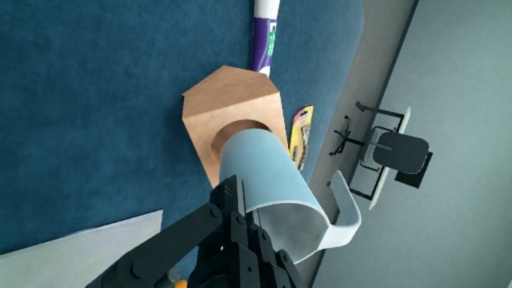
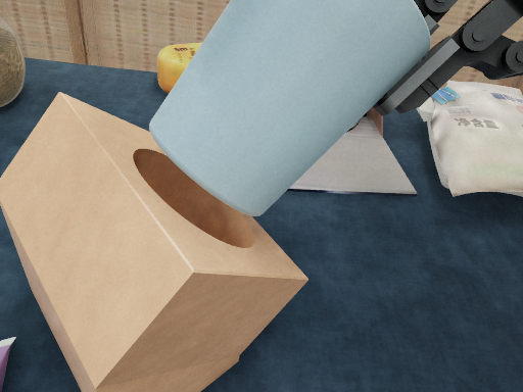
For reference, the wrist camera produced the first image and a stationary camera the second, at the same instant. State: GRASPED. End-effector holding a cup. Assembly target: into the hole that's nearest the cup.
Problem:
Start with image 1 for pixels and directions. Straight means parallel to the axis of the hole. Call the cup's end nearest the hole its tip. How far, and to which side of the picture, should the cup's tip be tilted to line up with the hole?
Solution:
2° to the left
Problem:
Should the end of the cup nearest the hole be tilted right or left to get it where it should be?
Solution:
left
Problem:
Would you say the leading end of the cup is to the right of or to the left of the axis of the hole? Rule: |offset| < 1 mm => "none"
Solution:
right
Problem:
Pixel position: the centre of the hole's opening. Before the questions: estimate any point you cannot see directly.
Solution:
(243, 148)
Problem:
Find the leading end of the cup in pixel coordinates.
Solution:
(251, 154)
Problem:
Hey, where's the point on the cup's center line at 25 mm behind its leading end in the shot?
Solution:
(255, 170)
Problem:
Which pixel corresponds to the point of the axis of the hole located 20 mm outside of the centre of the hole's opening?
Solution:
(247, 159)
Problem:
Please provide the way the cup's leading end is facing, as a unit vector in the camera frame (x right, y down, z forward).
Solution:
[-0.17, -0.56, 0.81]
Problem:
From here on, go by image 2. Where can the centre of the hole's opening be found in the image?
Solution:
(197, 196)
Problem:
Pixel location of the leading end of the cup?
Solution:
(205, 171)
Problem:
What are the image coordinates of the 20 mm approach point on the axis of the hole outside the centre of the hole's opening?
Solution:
(223, 164)
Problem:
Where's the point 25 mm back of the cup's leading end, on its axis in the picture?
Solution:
(240, 129)
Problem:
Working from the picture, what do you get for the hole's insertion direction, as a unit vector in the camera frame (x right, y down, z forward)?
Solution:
[-0.63, 0.75, 0.19]
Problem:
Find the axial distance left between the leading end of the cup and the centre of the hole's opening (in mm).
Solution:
13.3 mm
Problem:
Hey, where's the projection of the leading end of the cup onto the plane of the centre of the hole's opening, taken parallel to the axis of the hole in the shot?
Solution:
(188, 192)
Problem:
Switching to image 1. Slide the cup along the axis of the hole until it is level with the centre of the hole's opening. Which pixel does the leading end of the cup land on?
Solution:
(249, 147)
